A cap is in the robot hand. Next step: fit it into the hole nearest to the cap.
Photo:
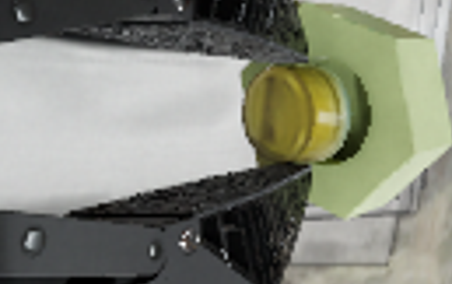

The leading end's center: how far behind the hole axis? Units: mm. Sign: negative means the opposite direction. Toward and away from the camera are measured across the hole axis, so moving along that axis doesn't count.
2
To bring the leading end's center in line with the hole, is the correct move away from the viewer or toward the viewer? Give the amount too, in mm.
Toward, 2 mm
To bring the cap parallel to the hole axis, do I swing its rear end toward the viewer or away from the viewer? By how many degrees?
Toward, 4°
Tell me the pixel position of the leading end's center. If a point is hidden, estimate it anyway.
[312, 113]
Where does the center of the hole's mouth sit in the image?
[323, 111]
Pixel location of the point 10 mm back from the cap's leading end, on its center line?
[286, 114]
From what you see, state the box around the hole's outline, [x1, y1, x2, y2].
[278, 56, 370, 166]
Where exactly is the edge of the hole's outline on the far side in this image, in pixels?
[279, 117]
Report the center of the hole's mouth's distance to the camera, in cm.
21.2 cm
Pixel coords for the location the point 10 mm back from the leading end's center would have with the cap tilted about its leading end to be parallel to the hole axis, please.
[289, 116]
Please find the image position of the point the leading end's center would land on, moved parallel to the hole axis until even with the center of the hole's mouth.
[318, 112]
